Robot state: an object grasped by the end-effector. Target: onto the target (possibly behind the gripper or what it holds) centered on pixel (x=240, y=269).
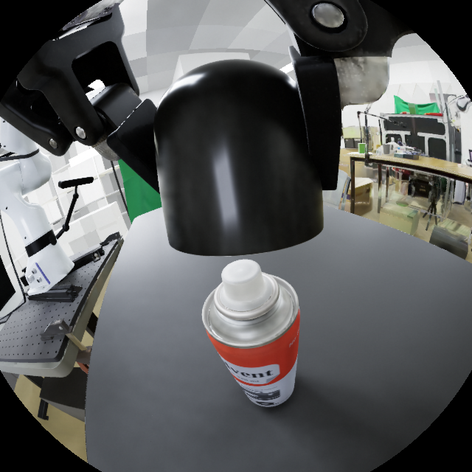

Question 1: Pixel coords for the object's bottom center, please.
(245,226)
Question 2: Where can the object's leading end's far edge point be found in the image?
(239,214)
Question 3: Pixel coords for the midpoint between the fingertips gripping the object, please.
(247,179)
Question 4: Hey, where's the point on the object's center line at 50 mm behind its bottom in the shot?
(228,87)
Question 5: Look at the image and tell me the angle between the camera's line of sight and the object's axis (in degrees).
77 deg
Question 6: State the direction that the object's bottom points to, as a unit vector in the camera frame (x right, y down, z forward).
[0.12, 0.95, 0.27]
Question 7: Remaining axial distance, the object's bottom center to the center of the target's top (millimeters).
23.1 mm
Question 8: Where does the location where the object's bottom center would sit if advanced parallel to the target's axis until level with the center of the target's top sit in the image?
(255,278)
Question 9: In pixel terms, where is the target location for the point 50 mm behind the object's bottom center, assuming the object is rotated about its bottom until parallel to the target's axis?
(212,79)
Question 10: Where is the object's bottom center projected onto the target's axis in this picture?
(228,221)
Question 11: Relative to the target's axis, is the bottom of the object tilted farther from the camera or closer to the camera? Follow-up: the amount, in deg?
closer, 10 deg
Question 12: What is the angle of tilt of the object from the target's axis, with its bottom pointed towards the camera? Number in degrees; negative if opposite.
10
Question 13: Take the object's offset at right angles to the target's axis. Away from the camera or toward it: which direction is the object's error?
Toward the camera.
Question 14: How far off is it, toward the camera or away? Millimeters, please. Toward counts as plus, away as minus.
+8.4 mm
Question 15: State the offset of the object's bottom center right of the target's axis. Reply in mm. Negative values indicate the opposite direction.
5.5
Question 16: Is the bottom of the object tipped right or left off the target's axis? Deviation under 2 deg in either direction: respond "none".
left
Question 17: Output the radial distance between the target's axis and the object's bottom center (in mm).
10.1 mm
